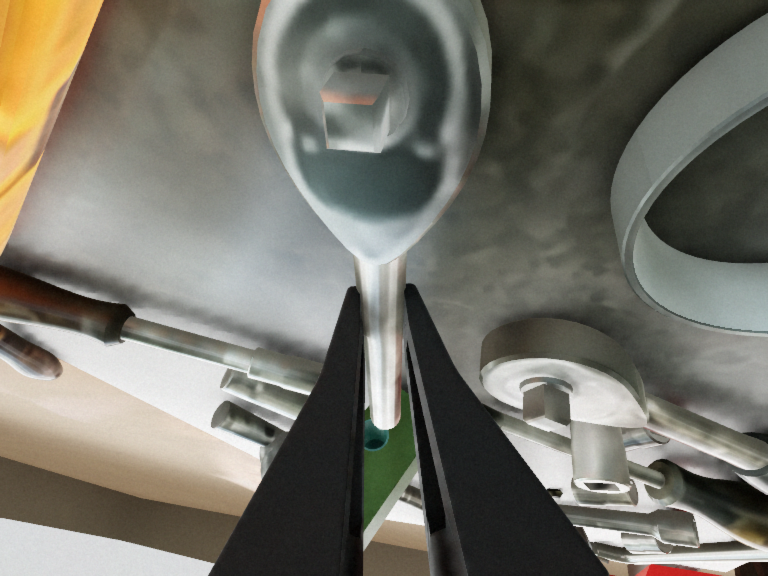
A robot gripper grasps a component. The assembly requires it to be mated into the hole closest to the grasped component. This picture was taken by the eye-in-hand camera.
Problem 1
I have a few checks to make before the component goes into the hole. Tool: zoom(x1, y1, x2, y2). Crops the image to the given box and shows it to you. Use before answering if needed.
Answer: zoom(330, 340, 480, 490)
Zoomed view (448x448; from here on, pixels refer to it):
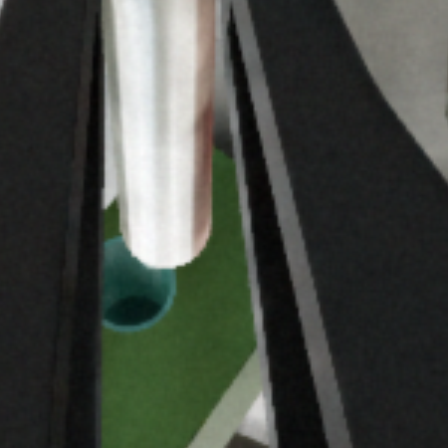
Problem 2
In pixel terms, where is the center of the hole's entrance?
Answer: [128, 282]
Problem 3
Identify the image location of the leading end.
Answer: [165, 228]
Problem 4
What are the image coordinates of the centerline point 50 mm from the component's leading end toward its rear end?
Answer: [159, 29]
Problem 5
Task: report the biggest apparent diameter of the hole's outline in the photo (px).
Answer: 87 px
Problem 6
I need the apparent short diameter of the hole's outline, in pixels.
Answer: 84 px
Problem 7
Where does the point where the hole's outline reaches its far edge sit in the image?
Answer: [125, 240]
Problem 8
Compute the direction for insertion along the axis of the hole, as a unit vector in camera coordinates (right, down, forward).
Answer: [0.02, 0.59, 0.81]
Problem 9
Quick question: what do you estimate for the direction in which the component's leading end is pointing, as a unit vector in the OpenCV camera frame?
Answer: [0.02, 0.67, 0.74]
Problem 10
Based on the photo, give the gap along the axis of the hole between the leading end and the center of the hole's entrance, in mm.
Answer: 41 mm
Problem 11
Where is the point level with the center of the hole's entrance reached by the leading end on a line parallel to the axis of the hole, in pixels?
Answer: [169, 310]
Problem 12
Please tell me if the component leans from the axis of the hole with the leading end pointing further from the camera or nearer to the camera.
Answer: nearer
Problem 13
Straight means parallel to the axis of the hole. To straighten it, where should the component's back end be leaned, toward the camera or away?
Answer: It should be leaned toward the camera.
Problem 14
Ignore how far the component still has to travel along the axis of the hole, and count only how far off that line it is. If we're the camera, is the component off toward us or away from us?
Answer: toward us
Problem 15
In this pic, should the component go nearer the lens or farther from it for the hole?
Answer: Farther
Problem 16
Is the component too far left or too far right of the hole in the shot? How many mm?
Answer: Right, 6 mm
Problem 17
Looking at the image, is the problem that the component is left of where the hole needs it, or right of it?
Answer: It's right of it.
